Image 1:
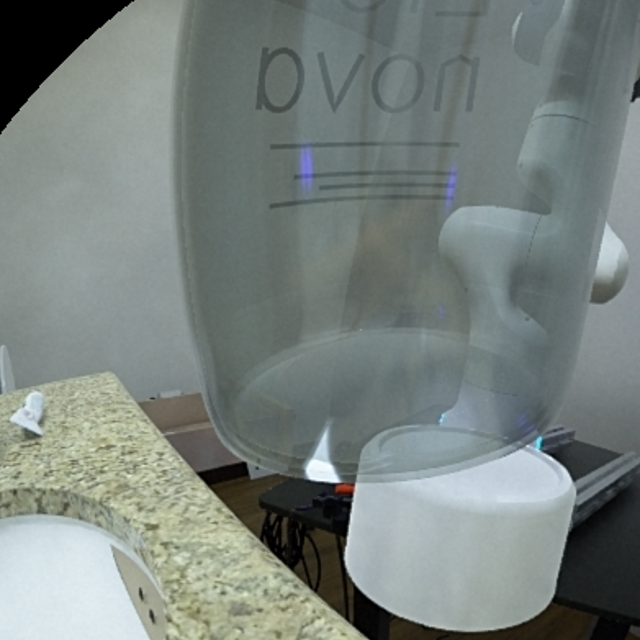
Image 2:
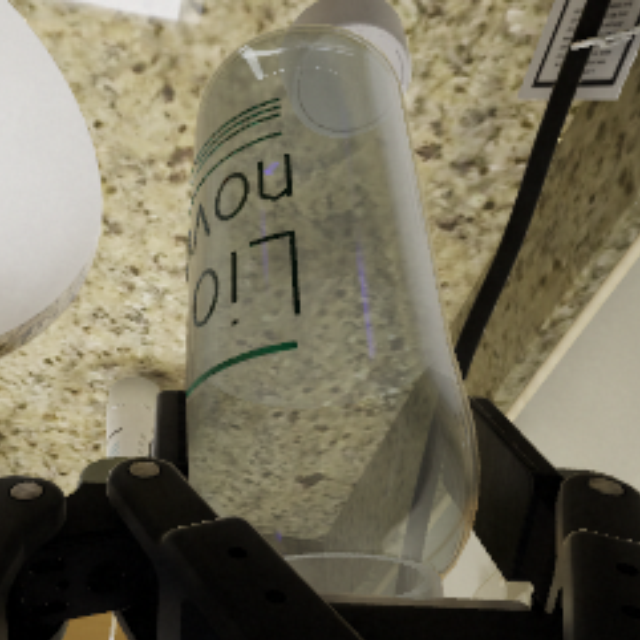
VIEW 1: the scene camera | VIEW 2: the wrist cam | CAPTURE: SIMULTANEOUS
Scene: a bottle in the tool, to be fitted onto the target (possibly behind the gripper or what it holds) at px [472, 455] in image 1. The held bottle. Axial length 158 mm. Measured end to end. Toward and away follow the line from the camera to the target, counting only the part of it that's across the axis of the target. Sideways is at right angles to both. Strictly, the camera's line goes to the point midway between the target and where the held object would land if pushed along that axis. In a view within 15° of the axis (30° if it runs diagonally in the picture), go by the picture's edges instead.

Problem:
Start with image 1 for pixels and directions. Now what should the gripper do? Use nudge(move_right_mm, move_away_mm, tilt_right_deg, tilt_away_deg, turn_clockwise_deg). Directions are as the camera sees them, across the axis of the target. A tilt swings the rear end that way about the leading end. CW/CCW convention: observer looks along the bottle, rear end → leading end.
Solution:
nudge(14.9, -4.8, 8, 13, 0)

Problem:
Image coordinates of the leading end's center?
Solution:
[387, 387]

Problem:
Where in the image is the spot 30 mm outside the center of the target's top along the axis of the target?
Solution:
[518, 261]

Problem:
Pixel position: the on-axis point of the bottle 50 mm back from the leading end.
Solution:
[407, 57]

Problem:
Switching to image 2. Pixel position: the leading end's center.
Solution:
[296, 108]

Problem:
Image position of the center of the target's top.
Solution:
[350, 84]

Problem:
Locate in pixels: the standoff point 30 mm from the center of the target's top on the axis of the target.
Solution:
[366, 134]

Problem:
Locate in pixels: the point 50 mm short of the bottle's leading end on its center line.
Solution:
[306, 249]

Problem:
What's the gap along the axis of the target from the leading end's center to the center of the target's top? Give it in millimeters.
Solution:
7.4 mm

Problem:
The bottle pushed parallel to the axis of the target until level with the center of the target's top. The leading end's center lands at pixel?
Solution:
[294, 97]

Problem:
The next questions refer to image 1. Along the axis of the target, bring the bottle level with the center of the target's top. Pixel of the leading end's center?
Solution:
[381, 432]

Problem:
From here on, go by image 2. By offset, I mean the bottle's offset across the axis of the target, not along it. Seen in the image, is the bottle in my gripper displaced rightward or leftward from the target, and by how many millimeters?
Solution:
Leftward, 15.6 mm

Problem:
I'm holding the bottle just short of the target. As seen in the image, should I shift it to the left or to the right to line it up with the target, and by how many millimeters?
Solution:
To the right, 15.6 mm

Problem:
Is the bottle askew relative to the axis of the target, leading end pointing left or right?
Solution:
right

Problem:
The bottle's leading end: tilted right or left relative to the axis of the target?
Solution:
right
